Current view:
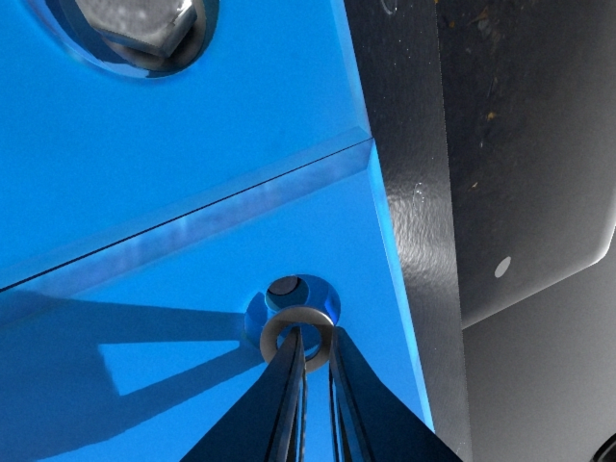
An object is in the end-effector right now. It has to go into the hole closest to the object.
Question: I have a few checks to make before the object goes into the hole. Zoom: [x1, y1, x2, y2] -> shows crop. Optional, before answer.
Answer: [200, 250, 360, 410]
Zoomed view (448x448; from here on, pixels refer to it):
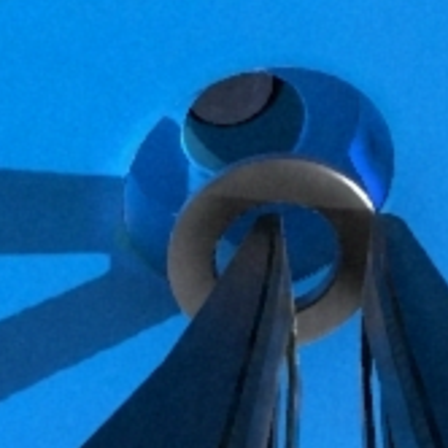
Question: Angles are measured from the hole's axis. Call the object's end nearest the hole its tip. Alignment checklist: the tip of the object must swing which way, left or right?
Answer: left
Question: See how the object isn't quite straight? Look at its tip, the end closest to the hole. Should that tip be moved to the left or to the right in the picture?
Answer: Left
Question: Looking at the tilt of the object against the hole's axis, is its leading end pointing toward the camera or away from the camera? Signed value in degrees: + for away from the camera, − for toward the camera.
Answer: 10
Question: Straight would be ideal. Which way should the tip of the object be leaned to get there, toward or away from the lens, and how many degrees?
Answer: Toward the lens, 10°
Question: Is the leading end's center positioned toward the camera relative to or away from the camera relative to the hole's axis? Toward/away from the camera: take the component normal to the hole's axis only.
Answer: away
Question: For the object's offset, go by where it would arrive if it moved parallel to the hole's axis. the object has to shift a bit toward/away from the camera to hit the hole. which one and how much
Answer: toward, 5.6 mm
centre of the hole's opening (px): (265, 189)
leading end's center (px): (276, 247)
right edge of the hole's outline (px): (391, 143)
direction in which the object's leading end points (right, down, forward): [-0.11, -0.20, 0.97]
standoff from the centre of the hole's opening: 5.6 mm
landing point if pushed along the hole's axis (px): (267, 219)
